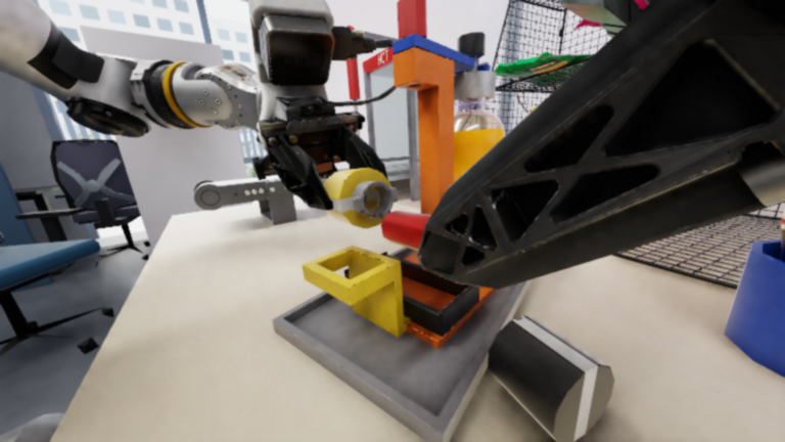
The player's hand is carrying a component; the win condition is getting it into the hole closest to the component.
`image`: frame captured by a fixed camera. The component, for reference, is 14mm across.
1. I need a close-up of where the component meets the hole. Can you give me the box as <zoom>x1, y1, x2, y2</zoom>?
<zoom>320, 160, 460, 300</zoom>
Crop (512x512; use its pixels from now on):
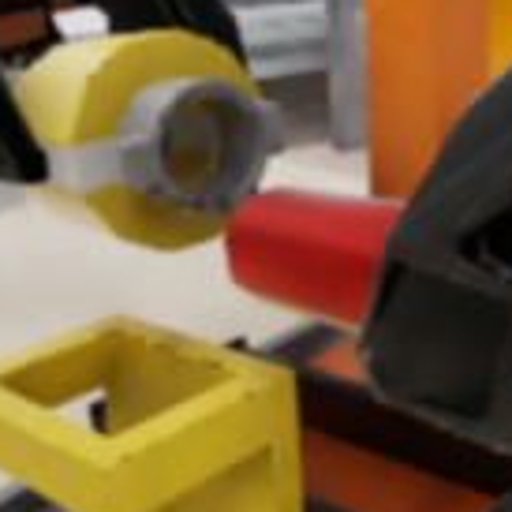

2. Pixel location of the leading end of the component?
[269, 243]

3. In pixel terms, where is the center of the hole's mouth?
[213, 146]

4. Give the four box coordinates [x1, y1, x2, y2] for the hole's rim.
[161, 89, 262, 204]

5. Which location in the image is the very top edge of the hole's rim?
[223, 89]

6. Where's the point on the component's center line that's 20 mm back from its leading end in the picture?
[369, 265]

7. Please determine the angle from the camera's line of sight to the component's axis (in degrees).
34°

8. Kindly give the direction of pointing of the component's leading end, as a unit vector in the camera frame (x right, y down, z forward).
[-0.55, -0.11, 0.83]

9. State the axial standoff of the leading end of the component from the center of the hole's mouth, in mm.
22 mm

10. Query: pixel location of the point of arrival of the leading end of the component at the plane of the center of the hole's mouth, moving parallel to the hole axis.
[190, 222]

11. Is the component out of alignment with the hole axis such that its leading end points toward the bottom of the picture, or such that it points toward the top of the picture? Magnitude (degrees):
down, 1°

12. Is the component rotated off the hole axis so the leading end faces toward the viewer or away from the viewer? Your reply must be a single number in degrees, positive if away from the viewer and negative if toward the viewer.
-1
